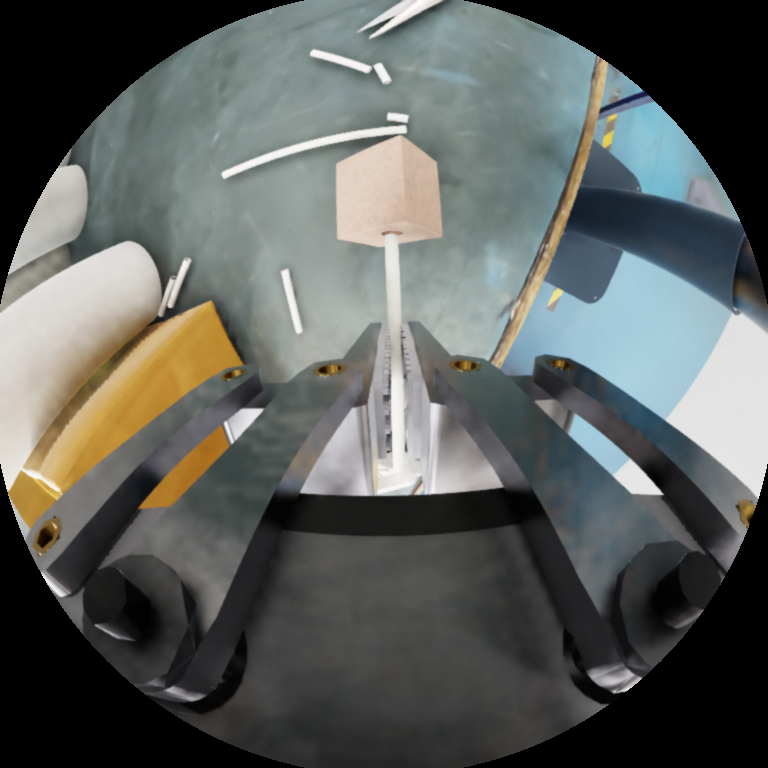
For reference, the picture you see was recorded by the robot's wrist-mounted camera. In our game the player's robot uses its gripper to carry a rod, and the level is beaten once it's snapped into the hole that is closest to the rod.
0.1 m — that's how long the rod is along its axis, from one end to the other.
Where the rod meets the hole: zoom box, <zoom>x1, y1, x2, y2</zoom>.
<zoom>350, 200, 460, 310</zoom>
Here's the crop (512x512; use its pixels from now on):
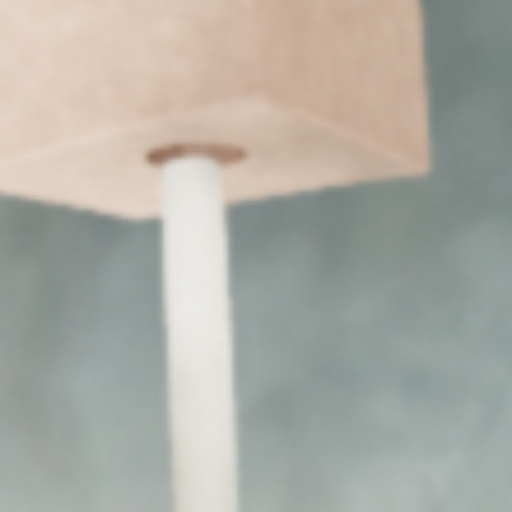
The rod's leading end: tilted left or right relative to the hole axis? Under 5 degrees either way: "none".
none
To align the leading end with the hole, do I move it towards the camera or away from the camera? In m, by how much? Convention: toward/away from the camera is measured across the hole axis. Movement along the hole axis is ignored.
Away, 0.0060 m
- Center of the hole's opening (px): (195, 156)
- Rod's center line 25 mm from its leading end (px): (203, 442)
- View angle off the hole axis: 75 degrees
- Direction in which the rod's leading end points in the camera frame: [-0.04, -0.98, -0.20]
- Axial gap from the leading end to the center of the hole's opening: 0.0026 m
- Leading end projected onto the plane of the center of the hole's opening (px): (189, 139)
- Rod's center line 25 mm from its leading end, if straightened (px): (201, 444)
